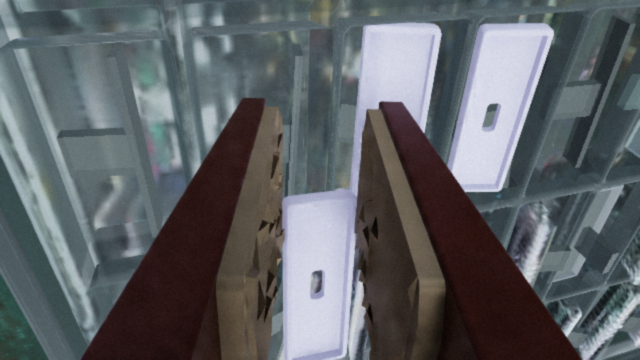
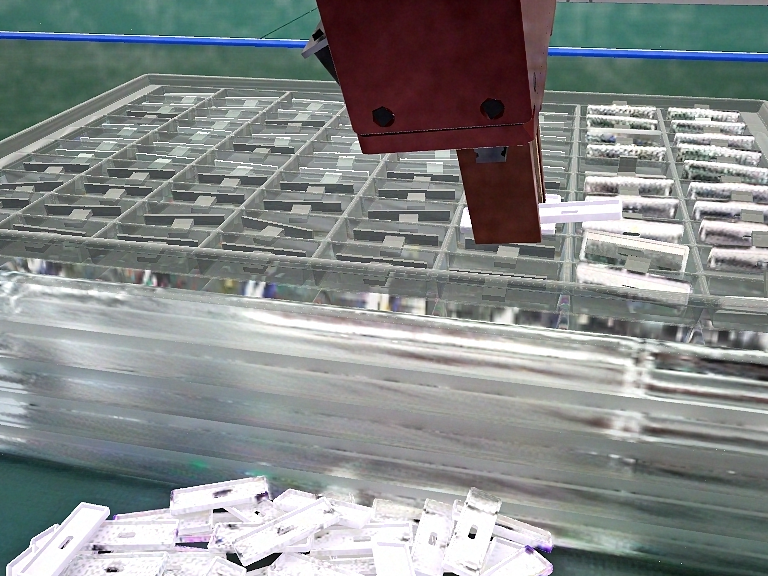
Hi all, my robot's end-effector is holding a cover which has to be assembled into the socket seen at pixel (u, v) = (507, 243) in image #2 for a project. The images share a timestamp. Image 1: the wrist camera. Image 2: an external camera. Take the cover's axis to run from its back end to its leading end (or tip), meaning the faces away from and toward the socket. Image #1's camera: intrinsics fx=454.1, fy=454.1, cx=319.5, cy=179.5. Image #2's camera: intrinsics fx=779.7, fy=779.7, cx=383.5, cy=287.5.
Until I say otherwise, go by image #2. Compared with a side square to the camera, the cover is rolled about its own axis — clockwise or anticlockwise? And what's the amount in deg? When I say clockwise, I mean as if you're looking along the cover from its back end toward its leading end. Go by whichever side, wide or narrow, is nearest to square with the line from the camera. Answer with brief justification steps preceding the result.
Across its leading end, its midline runs from [519, 218] to [622, 213]
Square to the camera, that would run from [518, 220] to [621, 211]
So it's rolled about 6° clockwise
=> 6° clockwise
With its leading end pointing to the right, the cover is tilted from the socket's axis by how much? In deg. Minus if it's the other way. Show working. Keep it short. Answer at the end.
Leading end at [569, 216]
10 mm back along its center line: [567, 190]
If it were straight, that would be at [572, 189]
The difference has a component of 4.8 px to the left
At about 2.92 px/mm, that's 4.8 / 2.92 = 1.6 mm
Its back end leans asin(1.6 / 10) = 9° that way, so its leading end points to the right
=> 9
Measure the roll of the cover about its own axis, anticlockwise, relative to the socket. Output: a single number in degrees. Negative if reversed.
-3
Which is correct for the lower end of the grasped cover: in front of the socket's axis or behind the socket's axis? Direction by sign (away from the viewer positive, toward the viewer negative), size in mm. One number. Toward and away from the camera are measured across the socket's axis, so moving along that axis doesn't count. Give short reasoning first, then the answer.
Image #2: leading end at [569, 216], socket at [507, 243]
Image #1: leading end at [315, 279], socket at [266, 156]
Let g be the gap along the axis, d the offset away from image #2's camera, and s the offset to the right in image #2
s ≈ 21.2 mm
In image #2 it looks 10.9 mm out along the axis: 0.91 g + 0.42 d - 0.02 s = 10.9
In image #1 it looks 0.2 mm across the axis (right is positive): 0.97 d - 0.24 s = 0.2
Solving: g = 9.9 mm, d = 5.5 mm
=> 5.5
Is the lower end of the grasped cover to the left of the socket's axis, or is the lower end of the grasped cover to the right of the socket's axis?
right
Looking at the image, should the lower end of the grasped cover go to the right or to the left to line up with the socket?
left
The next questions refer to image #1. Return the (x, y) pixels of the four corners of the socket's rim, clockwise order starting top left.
[182, 38], [333, 27], [323, 236], [214, 256]
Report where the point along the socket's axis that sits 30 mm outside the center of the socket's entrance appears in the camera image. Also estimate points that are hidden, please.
[320, 297]
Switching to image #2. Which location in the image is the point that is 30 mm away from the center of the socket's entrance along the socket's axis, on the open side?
[512, 164]
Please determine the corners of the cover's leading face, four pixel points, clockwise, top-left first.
[521, 212], [622, 206], [621, 220], [516, 225]
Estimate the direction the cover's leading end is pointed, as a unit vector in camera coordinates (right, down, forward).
[0.18, 0.88, 0.45]
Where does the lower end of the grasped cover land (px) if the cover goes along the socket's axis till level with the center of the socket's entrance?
[566, 241]
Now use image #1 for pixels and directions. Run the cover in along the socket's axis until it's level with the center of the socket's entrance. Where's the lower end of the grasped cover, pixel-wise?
[300, 241]
